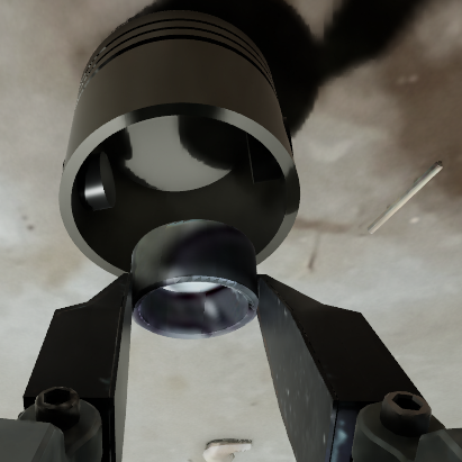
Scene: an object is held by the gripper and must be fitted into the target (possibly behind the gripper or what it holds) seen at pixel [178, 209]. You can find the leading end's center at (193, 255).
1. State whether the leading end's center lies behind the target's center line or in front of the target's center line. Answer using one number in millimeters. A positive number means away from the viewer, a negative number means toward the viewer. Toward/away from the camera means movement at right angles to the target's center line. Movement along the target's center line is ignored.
2.7
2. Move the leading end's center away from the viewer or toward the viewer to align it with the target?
toward
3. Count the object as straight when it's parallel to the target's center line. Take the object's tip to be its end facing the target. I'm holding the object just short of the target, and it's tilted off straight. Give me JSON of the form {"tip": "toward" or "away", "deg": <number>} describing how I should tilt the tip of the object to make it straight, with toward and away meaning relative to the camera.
{"tip": "away", "deg": 11}
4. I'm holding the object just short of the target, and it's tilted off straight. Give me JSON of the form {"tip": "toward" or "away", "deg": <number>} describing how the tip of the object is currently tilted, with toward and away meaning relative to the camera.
{"tip": "toward", "deg": 11}
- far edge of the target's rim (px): (181, 281)
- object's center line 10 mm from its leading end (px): (194, 290)
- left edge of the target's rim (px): (71, 214)
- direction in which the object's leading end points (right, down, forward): [0.01, -0.84, 0.54]
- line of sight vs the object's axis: 56°
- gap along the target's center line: 14.1 mm
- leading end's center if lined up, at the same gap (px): (179, 247)
